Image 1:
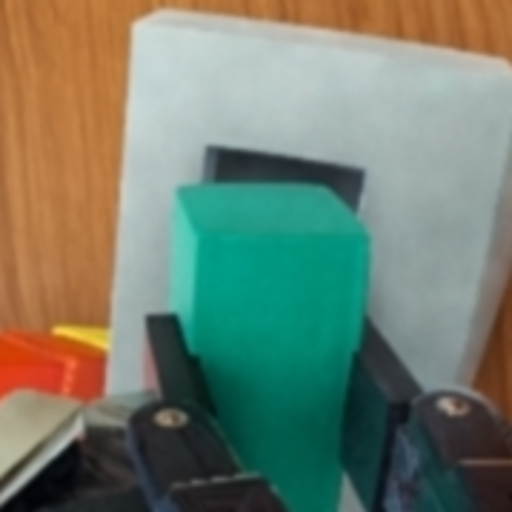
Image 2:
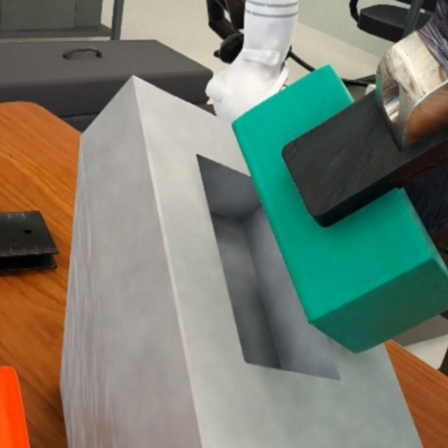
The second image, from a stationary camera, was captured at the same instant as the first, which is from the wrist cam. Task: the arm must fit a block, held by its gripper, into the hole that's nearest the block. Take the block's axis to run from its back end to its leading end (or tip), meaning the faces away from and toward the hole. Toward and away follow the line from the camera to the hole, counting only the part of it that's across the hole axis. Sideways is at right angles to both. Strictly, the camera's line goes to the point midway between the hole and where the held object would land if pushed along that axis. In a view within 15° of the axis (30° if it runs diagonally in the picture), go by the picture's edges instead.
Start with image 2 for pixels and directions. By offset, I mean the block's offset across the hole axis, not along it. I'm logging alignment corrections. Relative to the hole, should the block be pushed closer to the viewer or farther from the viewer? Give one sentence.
It should be pushed farther from the viewer.
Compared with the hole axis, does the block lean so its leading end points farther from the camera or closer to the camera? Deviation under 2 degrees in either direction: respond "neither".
closer
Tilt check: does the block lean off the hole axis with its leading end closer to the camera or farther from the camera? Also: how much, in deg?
16 degrees closer
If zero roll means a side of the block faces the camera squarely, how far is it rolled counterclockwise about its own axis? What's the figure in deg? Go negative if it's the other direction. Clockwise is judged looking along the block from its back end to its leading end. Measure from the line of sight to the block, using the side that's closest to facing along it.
-32
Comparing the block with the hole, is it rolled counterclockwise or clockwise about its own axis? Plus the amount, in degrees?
4 degrees counterclockwise
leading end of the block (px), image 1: (240, 332)
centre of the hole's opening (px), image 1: (264, 304)
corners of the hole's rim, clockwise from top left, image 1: (203, 143), (368, 169), (315, 449), (172, 420)
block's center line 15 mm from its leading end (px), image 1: (255, 367)
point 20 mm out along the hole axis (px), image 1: (250, 347)
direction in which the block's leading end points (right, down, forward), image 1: [-0.01, -0.37, 0.93]
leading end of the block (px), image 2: (290, 235)
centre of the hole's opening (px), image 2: (264, 261)
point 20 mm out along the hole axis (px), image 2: (319, 217)
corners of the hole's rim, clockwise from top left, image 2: (194, 152), (279, 188), (341, 381), (245, 362)
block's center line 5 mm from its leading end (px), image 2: (308, 225)
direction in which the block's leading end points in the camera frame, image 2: [-0.85, 0.49, 0.20]
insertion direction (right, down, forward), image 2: [-0.68, 0.57, 0.47]
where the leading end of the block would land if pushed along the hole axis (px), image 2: (257, 263)
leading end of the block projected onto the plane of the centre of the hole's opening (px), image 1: (249, 307)
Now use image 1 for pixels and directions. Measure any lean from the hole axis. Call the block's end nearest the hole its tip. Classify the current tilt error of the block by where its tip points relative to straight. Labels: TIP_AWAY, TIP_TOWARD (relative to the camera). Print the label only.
TIP_AWAY
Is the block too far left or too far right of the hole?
left
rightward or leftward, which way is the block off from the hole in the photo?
leftward
